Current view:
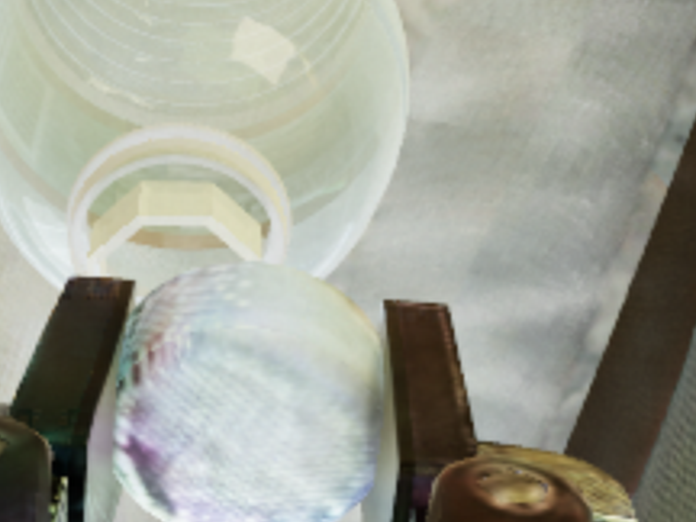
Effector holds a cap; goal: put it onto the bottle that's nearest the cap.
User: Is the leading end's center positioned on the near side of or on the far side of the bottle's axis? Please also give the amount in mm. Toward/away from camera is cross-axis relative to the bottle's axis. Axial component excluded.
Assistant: 10 mm to the near side
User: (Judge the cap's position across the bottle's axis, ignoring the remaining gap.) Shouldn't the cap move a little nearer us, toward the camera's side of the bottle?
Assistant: No
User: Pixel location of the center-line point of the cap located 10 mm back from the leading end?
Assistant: (244, 441)
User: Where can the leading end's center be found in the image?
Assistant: (250, 374)
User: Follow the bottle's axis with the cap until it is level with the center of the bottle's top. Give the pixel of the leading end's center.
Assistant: (247, 218)
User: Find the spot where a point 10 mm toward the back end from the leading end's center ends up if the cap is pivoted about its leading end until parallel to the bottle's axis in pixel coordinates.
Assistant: (251, 440)
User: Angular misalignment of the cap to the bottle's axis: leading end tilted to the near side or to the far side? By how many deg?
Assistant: 1.3° to the near side
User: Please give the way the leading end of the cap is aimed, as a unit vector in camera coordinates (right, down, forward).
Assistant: [0.06, -0.52, 0.85]
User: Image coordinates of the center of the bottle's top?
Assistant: (174, 289)
